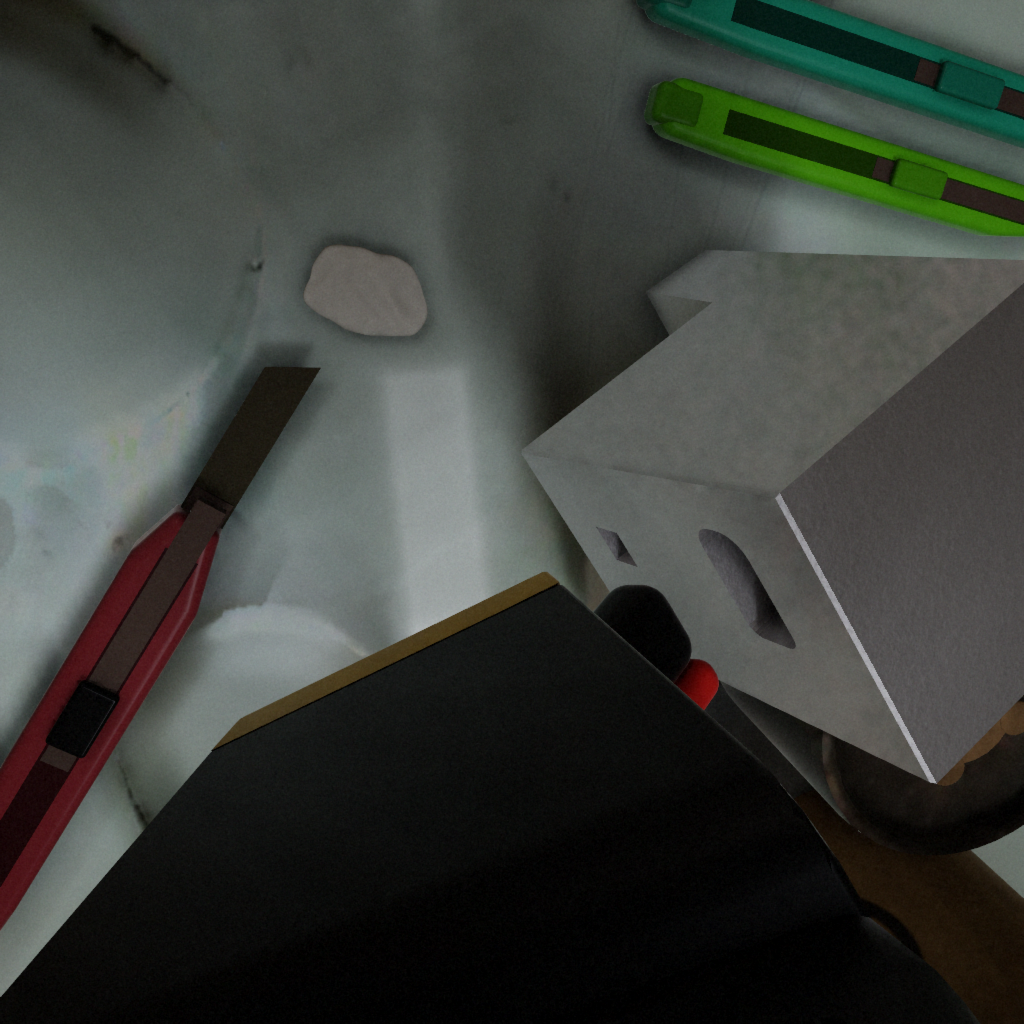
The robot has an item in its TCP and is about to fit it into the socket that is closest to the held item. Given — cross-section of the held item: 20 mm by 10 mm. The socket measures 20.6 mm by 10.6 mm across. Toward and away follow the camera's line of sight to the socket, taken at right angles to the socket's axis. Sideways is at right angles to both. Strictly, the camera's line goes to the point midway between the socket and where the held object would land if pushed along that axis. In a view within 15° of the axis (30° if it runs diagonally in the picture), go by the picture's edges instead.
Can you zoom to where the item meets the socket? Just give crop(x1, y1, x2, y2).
crop(520, 430, 820, 730)
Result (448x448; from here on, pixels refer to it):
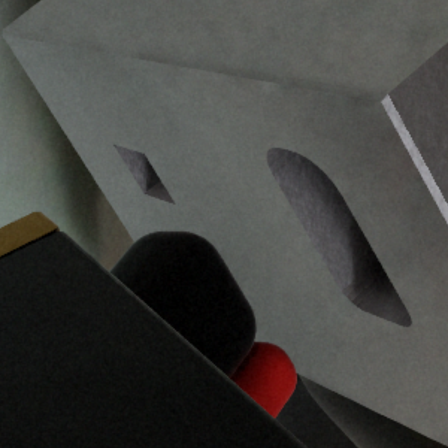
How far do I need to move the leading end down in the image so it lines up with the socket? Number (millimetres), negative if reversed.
+2
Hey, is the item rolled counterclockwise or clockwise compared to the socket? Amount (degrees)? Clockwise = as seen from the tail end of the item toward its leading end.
1° clockwise
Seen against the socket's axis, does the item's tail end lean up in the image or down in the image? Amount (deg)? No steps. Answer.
10° down
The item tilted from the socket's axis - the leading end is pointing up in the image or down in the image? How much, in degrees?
10° up
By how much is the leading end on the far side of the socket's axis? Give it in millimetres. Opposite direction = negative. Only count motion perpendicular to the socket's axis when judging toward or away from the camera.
0
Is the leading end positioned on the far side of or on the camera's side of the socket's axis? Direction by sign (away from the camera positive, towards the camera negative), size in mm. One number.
0
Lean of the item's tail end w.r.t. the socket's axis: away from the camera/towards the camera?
towards
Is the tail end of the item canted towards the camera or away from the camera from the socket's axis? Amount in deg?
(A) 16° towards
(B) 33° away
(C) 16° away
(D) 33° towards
A
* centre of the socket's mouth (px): (335, 236)
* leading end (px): (227, 298)
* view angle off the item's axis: 58°
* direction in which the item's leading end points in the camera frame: [0.60, -0.61, 0.52]
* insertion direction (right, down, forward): [0.76, -0.60, 0.24]
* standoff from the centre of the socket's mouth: 12 mm
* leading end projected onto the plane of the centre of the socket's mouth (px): (318, 219)
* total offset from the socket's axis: 2 mm
